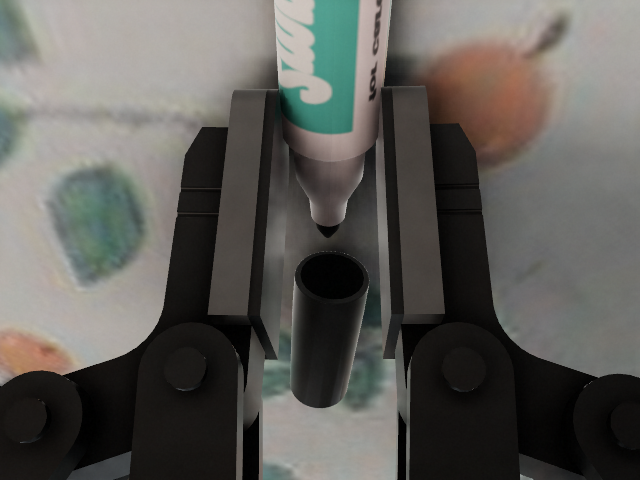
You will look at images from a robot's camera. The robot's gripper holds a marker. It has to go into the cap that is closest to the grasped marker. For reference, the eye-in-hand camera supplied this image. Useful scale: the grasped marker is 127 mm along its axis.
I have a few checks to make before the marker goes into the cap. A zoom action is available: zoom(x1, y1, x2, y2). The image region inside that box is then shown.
zoom(160, 70, 450, 360)
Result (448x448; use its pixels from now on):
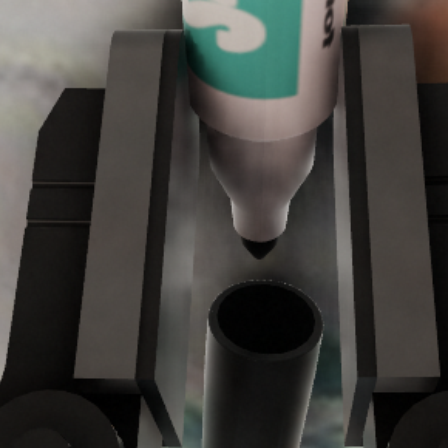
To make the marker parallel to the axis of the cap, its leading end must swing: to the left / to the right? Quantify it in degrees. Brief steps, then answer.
Leading end at (259, 254)
30 mm back along its center line: (263, 64)
If it were straight, that would be at (282, 44)
The difference has a component of 16.4 px to the left
At about 9.49 px/mm, that's 16.4 / 9.49 = 1.7 mm
Its tail end leans asin(1.7 / 30) = 3° that way, so its leading end points to the right
Answer: left, 3°
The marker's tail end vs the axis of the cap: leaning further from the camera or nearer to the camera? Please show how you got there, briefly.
If it were straight, the marker would be seen about 49° from end-on
It's seen about 41° from end-on
Its tail end leans 49 - 41 = 8° nearer to the camera, so its leading end points further from the camera
Answer: nearer
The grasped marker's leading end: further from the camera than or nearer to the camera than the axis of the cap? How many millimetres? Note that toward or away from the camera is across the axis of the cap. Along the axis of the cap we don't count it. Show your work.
Leading end at (259, 254), cap at (266, 318)
Gap along the axis ≈ 8.7 mm
Pushed straight in, it lands at (253, 303)
Its miss has a component of 12.7 px further from the camera
Scale that way ≈ 5.31 px/mm
Offset = 12.7 / 5.31 = 2.4 mm
Answer: further, 2.4 mm
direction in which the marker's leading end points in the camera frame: [-0.01, 0.65, 0.76]
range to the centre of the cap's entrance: 12.9 cm
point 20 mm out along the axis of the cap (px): (281, 198)
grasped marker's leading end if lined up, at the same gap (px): (272, 269)
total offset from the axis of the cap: 3.0 mm
